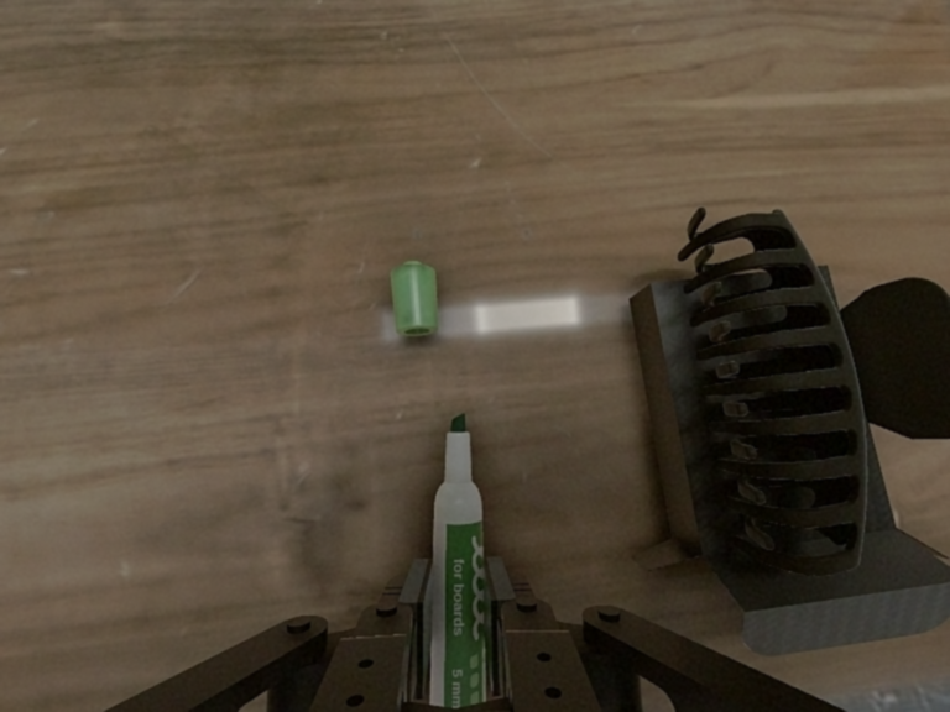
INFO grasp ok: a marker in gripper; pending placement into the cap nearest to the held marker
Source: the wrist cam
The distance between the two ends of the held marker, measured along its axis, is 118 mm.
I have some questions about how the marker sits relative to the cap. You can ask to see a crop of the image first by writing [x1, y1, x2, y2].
[330, 230, 600, 500]
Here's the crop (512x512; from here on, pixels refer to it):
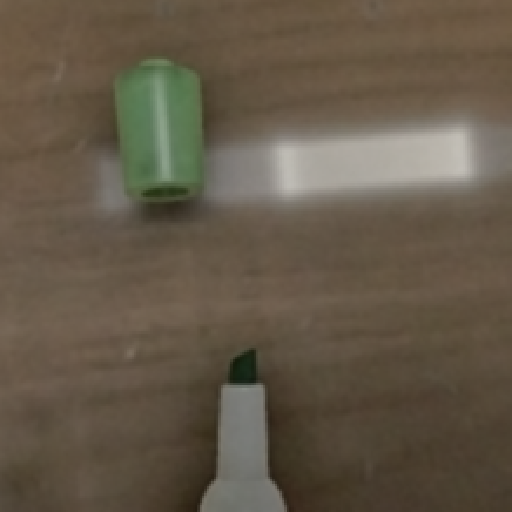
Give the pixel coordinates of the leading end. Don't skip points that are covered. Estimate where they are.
(247, 348)
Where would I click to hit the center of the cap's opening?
(165, 192)
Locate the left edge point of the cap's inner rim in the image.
(140, 194)
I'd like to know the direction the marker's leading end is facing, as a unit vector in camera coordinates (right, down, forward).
[-0.01, -0.99, 0.16]
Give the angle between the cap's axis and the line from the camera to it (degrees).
77°
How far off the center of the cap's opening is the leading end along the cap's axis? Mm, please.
32 mm
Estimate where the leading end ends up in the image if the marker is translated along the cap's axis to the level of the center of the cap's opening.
(232, 181)
